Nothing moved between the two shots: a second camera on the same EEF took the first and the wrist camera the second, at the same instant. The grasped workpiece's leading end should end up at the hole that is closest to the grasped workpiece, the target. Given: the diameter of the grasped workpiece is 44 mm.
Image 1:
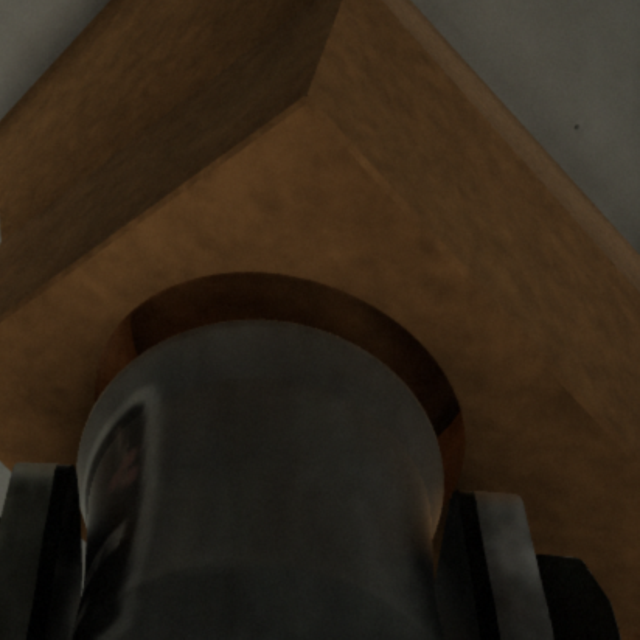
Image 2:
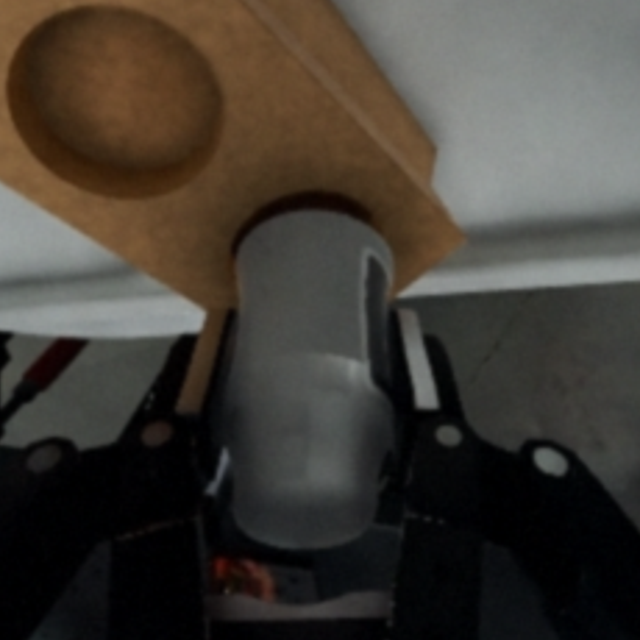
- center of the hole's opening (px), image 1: (272, 426)
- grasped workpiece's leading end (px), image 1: (256, 476)
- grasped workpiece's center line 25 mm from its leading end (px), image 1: (256, 606)
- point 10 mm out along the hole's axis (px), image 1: (256, 479)
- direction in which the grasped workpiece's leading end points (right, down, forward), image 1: [0.14, -0.41, 0.90]
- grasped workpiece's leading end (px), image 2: (315, 268)
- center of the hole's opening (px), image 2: (309, 260)
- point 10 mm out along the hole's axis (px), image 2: (315, 280)
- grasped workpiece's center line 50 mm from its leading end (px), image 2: (308, 431)
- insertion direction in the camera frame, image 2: [-0.22, -0.56, 0.80]
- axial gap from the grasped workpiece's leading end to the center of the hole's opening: 7.1 mm
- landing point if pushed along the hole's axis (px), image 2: (311, 254)
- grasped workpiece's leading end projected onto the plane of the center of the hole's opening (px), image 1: (267, 439)
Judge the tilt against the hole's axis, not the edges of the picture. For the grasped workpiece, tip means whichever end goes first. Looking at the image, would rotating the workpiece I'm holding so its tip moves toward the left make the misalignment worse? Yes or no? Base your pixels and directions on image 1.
Yes
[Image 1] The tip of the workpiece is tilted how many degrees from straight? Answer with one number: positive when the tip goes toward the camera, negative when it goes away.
-12°
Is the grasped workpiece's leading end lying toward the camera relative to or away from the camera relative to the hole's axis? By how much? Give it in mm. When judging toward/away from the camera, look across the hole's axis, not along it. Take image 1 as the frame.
away, 2.3 mm
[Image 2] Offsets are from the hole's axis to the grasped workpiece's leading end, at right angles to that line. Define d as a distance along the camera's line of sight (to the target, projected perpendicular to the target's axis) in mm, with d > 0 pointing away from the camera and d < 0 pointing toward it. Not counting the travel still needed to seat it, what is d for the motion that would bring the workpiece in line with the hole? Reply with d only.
2.1
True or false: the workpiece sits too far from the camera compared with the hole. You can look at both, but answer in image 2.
False
